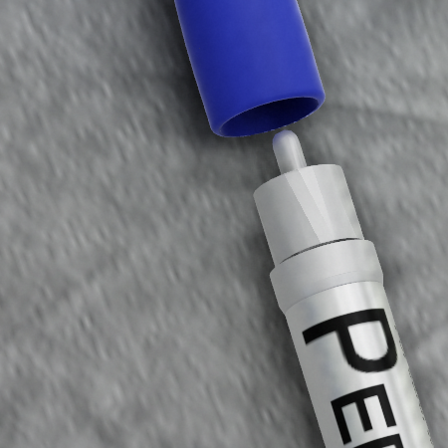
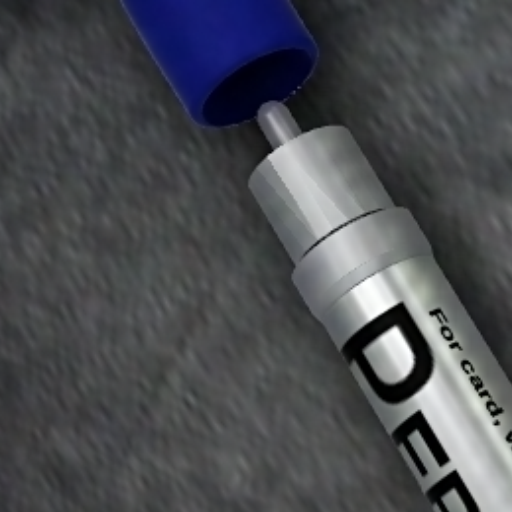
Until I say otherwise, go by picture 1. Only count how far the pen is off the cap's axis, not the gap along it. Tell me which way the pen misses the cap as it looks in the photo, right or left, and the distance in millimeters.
Right, 1.1 millimeters

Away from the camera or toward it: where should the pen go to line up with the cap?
Away from it
